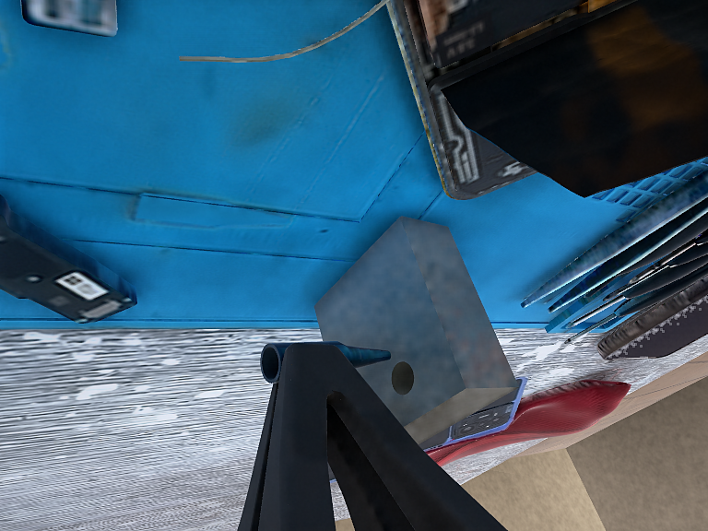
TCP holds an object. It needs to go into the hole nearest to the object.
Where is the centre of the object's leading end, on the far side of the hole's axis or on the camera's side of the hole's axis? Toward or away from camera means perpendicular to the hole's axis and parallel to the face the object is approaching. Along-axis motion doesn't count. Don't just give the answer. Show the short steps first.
Leading end at (388, 355), hole at (402, 378)
Gap along the axis ≈ 1.3 mm
Pushed straight in, it lands at (392, 355)
Its miss has a component of 10.0 px away from the camera
Scale that way ≈ 2.29 px/mm
Offset = 10.0 / 2.29 = 4.4 mm
Answer: Far side

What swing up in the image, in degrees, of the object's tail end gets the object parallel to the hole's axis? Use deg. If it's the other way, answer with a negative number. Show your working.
Leading end at (388, 355)
30 mm back along its center line: (303, 360)
If it were straight, that would be at (301, 353)
The difference has a component of 7.4 px down in the image
At about 3.91 px/mm, that's 7.4 / 3.91 = 1.9 mm
Its tail end leans asin(1.9 / 30) = 4° that way, so its leading end points up in the image
Answer: 4

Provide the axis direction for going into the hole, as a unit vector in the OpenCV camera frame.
[0.80, 0.12, 0.59]

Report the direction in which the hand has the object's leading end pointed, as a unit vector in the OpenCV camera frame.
[0.77, 0.06, 0.63]

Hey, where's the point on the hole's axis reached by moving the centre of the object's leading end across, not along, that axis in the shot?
(398, 378)
